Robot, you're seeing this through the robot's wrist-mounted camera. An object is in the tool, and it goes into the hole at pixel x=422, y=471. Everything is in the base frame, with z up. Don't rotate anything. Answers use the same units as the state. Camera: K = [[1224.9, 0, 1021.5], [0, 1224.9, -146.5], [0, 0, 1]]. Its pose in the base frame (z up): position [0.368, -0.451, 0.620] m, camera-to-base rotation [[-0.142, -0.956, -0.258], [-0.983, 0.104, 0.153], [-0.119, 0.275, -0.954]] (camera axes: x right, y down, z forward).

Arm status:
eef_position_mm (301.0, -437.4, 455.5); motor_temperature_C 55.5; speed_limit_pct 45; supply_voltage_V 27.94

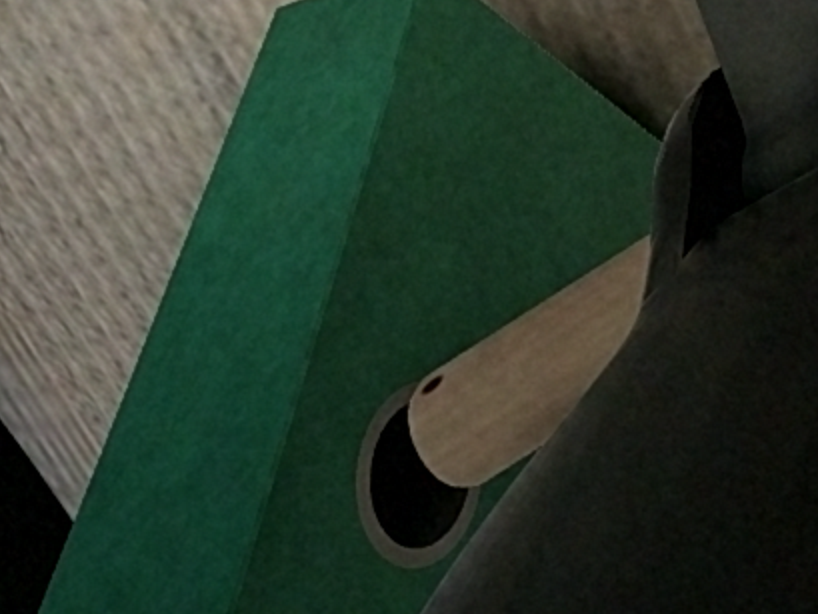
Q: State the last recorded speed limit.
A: 45%
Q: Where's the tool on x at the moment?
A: 301.0 mm
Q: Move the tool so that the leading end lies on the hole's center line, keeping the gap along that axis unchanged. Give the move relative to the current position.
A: (-13.5, -2.9, -13.3)
